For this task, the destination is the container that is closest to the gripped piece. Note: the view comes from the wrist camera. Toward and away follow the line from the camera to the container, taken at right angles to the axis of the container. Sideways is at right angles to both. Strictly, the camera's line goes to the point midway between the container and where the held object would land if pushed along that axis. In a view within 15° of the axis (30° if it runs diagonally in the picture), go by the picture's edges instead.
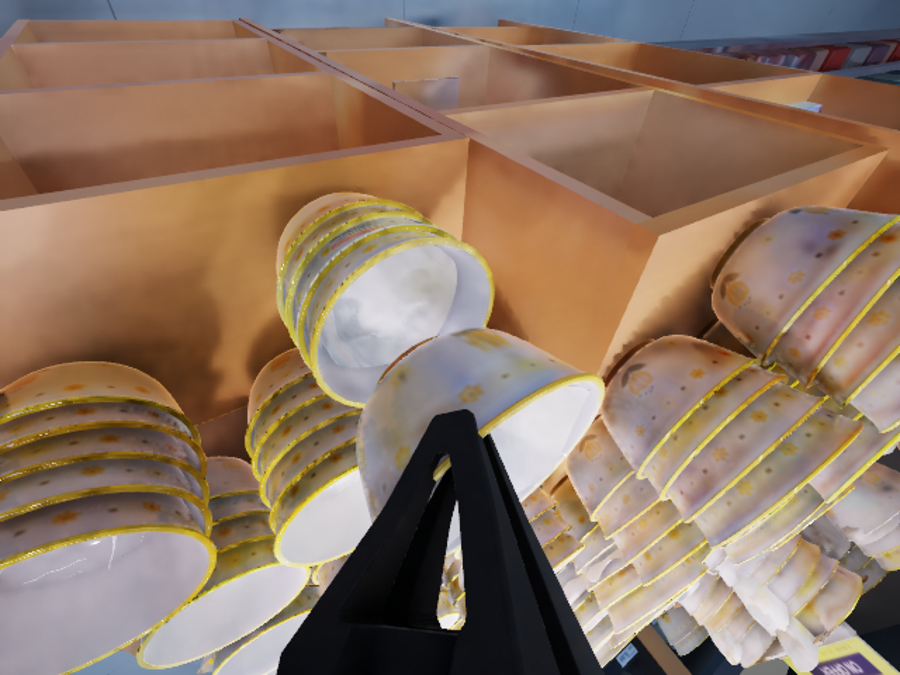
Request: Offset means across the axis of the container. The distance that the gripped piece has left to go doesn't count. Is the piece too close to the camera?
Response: Yes.
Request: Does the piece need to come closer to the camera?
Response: No.
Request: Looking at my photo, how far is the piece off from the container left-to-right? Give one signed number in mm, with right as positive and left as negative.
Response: -11.6 mm
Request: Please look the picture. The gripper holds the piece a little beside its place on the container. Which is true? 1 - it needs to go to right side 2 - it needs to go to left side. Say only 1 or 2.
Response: 1
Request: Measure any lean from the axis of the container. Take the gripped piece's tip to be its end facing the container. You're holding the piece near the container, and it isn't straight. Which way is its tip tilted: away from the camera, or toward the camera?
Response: toward
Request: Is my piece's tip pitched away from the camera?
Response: No.
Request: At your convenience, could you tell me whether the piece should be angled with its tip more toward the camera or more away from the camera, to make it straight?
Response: Away
